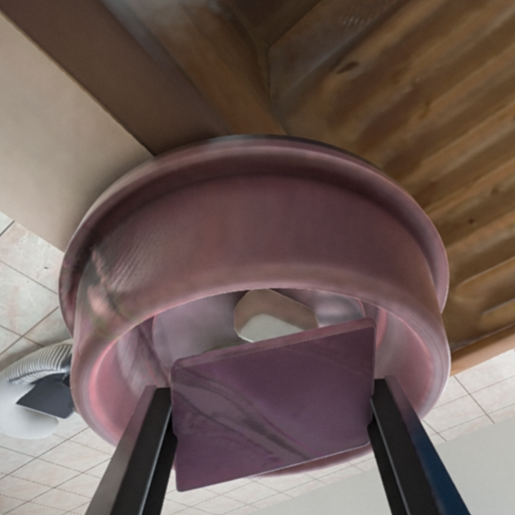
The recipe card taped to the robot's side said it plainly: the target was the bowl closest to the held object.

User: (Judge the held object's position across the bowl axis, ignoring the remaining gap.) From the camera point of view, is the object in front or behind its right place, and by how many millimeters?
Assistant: In front, 20.3 mm
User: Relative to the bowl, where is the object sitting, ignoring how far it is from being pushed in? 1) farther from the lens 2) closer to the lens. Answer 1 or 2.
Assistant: 2
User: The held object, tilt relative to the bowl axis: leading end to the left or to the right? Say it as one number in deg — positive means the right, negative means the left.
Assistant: 3
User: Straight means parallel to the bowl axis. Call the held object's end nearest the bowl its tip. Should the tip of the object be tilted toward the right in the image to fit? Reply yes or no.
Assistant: no
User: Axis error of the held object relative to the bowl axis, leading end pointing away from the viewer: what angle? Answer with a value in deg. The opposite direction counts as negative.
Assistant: 11
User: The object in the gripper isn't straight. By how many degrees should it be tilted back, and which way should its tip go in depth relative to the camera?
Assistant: 11°, tip toward the camera
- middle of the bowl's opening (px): (265, 407)
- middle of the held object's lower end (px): (266, 404)
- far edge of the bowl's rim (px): (271, 474)
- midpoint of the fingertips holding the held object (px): (270, 381)
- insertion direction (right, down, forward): [-0.07, -0.61, 0.79]
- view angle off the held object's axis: 50°
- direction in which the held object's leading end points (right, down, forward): [-0.01, -0.45, 0.89]
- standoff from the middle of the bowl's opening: 10.1 mm
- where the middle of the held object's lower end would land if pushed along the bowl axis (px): (264, 381)
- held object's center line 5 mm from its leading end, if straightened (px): (267, 417)
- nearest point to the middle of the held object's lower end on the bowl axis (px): (267, 429)
